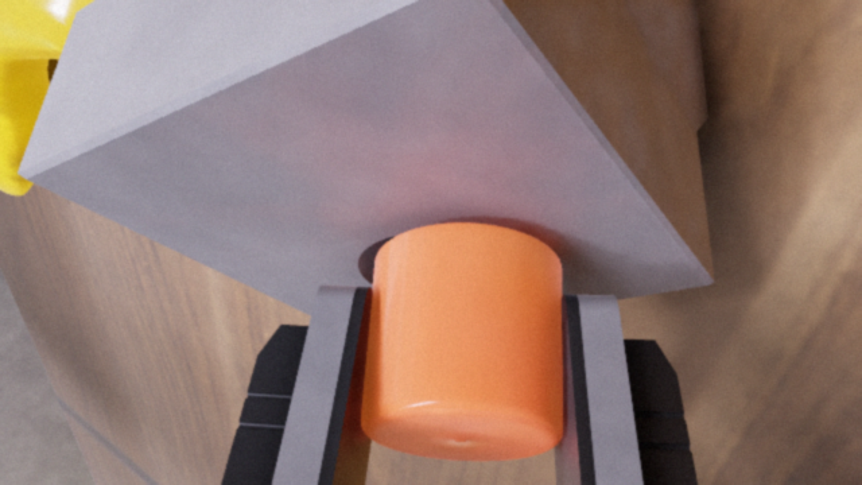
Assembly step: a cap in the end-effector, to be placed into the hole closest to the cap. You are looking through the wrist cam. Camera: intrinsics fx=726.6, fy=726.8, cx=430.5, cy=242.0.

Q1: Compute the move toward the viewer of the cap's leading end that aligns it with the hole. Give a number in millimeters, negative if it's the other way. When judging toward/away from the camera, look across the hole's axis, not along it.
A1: -8.0
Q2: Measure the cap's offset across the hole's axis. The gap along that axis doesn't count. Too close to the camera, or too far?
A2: Too close.
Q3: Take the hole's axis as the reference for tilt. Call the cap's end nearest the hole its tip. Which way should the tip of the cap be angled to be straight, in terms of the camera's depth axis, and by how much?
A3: Toward the camera, 2.9°
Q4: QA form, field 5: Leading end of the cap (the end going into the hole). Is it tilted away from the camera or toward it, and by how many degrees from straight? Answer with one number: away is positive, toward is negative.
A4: 2.9°
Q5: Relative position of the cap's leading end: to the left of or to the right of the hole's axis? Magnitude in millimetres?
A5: Right, 3.0 mm
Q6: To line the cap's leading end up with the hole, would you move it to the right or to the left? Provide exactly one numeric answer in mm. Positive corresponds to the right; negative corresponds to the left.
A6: -3.0
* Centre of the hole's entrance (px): [447, 272]
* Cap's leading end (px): [467, 269]
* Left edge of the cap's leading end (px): [375, 264]
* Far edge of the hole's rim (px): [446, 305]
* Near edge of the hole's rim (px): [448, 231]
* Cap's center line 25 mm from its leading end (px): [460, 441]
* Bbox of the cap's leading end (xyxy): [375, 222, 561, 307]
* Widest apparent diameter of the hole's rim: 180 px
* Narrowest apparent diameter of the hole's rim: 73 px
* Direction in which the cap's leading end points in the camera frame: [0.06, -0.87, 0.49]
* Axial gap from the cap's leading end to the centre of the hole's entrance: 2.9 mm
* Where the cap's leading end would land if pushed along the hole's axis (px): [468, 251]
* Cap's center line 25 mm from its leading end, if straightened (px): [459, 443]
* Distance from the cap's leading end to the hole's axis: 8.6 mm
